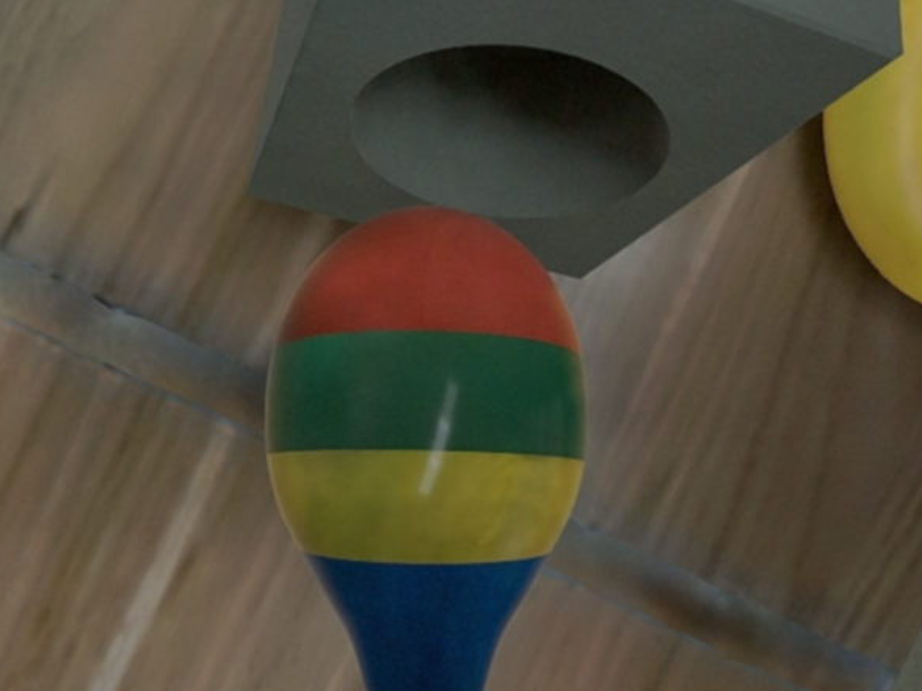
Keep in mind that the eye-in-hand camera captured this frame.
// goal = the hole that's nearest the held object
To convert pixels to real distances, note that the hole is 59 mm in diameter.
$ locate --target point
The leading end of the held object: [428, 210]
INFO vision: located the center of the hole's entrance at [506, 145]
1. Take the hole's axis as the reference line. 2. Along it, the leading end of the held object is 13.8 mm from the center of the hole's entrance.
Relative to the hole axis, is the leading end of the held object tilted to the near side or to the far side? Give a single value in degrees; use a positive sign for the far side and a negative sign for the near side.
-10.3
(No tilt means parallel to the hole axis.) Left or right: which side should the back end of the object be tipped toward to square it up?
Left
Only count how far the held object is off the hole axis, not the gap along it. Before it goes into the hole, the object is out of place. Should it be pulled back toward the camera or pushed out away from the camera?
Pulled back
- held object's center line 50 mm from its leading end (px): [426, 485]
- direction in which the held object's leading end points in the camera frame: [0.00, -0.99, 0.15]
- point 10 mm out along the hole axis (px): [502, 192]
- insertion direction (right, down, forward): [0.11, -0.94, 0.33]
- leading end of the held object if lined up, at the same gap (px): [500, 211]
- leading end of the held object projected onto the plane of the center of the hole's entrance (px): [436, 145]
